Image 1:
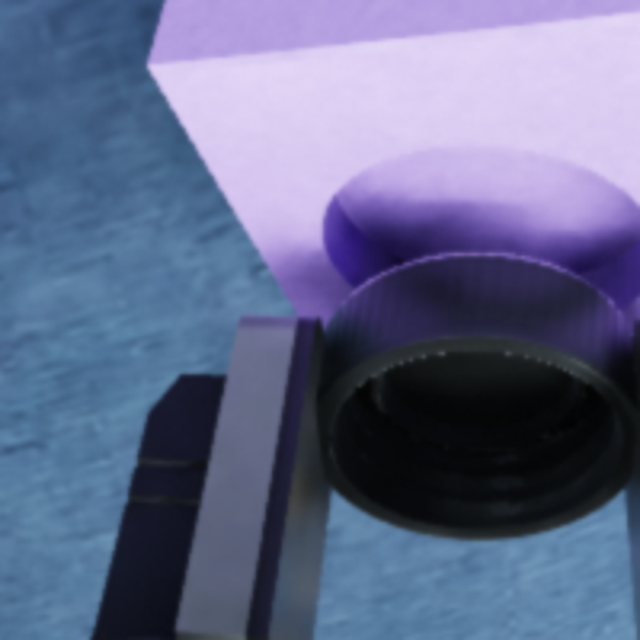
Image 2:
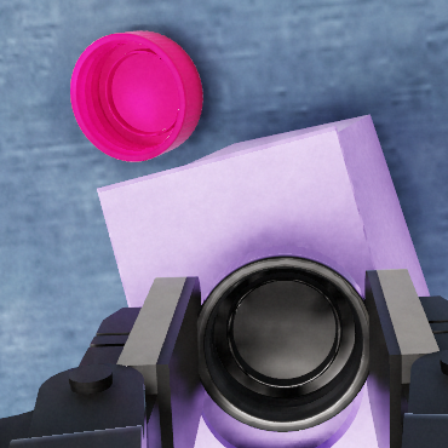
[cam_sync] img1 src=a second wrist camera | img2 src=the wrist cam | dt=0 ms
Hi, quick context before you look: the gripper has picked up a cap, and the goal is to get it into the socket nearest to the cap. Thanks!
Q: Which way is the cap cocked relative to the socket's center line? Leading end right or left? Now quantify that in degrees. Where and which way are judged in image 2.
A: right, 4°
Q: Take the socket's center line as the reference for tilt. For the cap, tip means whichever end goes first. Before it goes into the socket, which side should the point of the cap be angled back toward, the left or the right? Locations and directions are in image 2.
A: It should be angled back toward the left.
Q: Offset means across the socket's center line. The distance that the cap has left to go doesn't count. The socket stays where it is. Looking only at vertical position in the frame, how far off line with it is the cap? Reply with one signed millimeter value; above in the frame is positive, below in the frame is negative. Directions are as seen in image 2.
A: +10 mm
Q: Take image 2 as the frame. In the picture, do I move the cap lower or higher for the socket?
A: Move it lower in the picture.
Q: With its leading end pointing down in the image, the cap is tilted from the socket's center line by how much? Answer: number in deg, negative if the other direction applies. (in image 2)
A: -11
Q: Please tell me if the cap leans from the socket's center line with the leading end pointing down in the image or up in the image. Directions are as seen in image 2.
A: up
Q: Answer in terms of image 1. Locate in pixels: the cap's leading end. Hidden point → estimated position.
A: [478, 357]
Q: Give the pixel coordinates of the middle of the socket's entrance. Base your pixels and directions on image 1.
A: [490, 249]
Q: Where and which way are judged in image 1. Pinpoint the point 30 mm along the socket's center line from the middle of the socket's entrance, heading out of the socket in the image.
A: [456, 562]
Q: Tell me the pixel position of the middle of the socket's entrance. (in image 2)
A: [280, 379]
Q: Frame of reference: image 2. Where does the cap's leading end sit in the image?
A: [284, 327]
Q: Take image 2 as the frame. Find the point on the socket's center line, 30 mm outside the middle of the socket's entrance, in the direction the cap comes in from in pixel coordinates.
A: [293, 409]
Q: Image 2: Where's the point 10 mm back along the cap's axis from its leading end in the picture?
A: [284, 344]
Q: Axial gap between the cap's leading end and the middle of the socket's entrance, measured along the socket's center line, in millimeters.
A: 6 mm
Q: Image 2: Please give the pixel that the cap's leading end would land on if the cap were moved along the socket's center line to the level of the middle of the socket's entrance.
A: [282, 324]
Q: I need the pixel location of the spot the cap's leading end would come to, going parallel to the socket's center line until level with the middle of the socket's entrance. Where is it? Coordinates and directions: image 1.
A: [484, 306]
